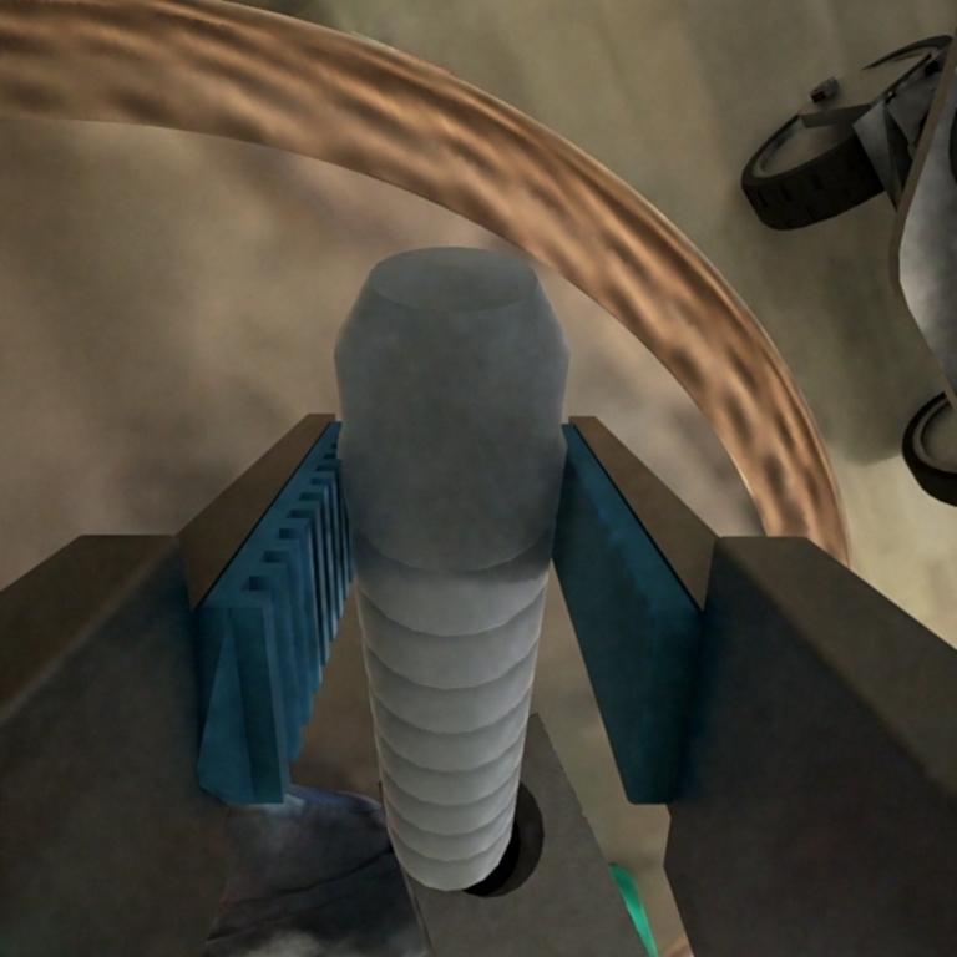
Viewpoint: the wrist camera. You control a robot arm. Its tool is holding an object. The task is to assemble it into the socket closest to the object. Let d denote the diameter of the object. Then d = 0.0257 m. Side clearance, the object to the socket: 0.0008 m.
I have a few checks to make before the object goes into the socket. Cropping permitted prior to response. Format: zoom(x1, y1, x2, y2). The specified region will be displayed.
zoom(250, 417, 790, 957)
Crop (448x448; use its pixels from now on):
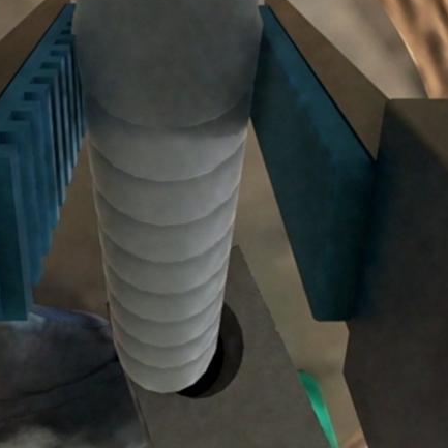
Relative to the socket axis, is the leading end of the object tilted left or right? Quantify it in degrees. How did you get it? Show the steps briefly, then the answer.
Leading end at [166, 337]
50 mm back along its center line: [166, 226]
If it were straight, that would be at [185, 310]
The difference has a component of 19.1 px left
At about 5.35 px/mm, that's 19.1 / 5.35 = 3.6 mm
Its tail end leans asin(3.6 / 50) = 4° that way, so its leading end points right
=> 4° right
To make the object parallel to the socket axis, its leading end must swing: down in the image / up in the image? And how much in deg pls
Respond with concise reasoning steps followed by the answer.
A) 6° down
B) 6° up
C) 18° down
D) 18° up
Leading end at [166, 337]
50 mm back along its center line: [166, 226]
If it were straight, that would be at [185, 310]
The difference has a component of 86.7 px up in the image
At about 5.69 px/mm, that's 86.7 / 5.69 = 15.2 mm
Its tail end leans asin(15.2 / 50) = 18° that way, so its leading end points down in the image
=> D
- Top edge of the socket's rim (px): [196, 291]
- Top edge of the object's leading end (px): [167, 289]
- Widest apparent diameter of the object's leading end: 105 px
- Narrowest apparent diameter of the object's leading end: 98 px
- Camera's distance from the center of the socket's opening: 17.6 cm
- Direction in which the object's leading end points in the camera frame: [-0.03, 0.78, 0.63]
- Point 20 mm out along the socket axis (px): [206, 335]
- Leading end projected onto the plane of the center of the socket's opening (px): [160, 344]
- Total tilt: 18°
